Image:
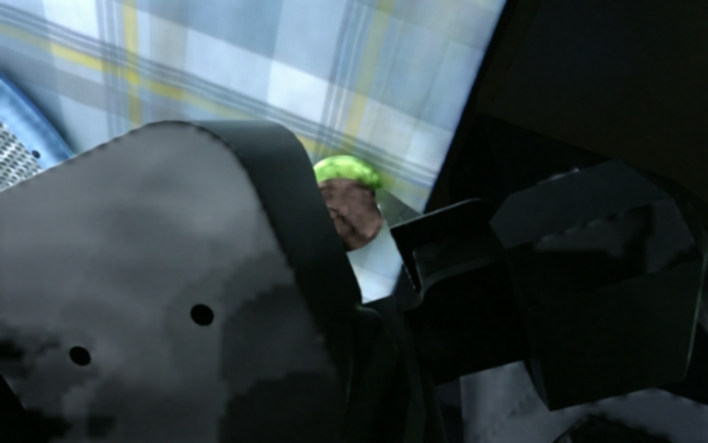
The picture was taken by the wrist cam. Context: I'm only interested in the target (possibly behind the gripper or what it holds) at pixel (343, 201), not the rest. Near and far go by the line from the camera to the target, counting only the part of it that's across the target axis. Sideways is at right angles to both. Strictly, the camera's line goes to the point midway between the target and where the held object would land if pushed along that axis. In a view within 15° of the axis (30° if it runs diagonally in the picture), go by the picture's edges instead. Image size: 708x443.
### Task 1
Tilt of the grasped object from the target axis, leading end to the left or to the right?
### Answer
left

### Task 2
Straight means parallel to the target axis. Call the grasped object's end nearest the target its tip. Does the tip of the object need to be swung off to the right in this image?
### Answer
Yes.
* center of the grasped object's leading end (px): [339, 213]
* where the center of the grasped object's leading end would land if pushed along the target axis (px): [342, 207]
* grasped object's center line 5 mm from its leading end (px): [339, 219]
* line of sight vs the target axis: 31°
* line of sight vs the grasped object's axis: 31°

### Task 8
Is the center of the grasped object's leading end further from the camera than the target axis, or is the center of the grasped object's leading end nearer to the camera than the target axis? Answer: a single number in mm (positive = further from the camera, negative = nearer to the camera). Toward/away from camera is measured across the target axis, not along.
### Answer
4.0

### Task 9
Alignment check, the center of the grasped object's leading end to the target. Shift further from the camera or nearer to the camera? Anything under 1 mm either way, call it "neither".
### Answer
nearer
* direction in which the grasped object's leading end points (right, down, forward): [-0.01, -0.53, 0.85]
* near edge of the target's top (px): [360, 164]
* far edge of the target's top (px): [329, 233]
